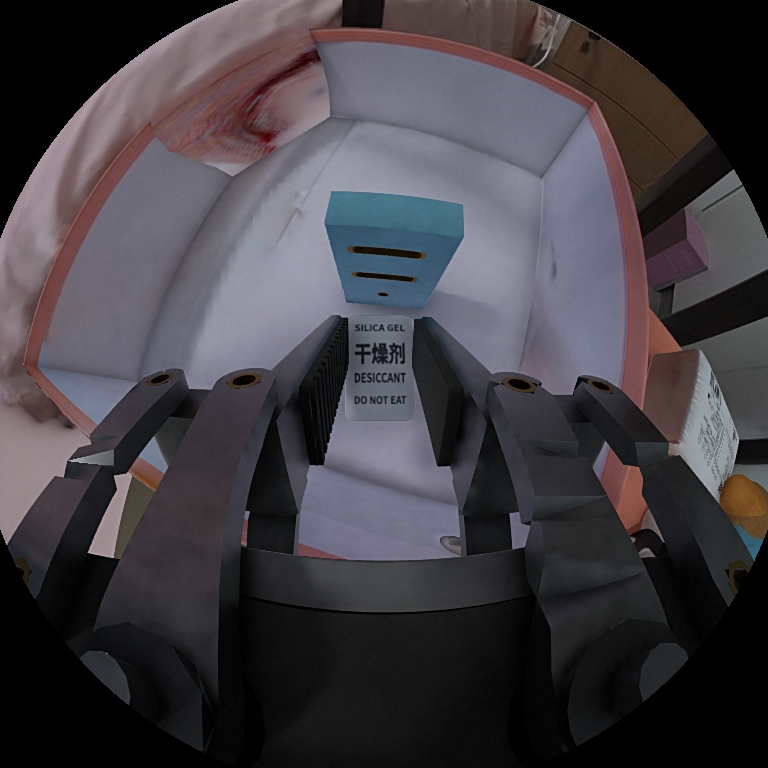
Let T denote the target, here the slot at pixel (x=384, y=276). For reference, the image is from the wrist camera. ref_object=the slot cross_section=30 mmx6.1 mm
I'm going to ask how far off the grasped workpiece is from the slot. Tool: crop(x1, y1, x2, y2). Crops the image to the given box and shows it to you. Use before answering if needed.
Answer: crop(260, 200, 520, 460)
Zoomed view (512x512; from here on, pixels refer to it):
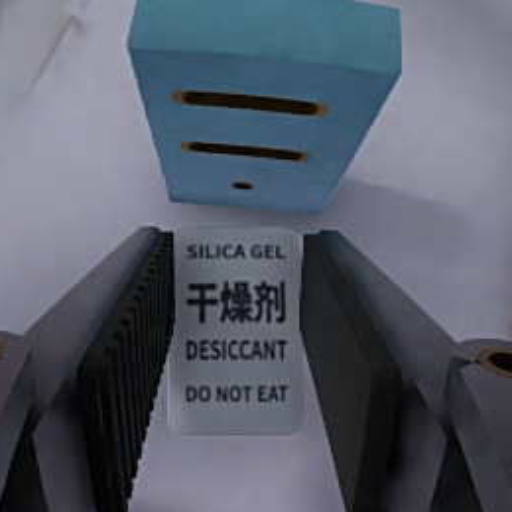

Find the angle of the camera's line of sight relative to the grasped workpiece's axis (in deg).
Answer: 69°

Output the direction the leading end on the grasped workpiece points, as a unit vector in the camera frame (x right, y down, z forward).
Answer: [-0.01, -0.99, 0.12]

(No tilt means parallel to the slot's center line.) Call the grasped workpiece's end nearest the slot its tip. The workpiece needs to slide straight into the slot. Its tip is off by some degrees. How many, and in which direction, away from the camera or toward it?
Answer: 4 degrees, away from the camera.

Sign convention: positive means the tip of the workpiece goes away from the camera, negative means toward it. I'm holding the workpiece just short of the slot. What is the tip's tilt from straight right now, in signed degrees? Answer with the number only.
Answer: 4

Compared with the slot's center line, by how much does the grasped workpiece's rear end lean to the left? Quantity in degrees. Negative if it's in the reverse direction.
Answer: -5

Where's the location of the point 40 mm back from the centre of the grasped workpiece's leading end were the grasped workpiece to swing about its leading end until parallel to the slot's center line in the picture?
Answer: (219, 410)

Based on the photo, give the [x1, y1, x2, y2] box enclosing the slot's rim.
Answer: [187, 142, 302, 160]

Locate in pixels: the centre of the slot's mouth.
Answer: (245, 151)

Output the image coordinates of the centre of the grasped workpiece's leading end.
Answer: (236, 226)

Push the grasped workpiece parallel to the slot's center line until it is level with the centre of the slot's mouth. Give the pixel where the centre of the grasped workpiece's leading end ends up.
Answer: (246, 122)

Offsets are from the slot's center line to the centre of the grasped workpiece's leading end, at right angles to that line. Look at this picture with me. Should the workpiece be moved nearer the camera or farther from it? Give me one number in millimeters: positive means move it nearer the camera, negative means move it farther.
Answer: -16.8 mm
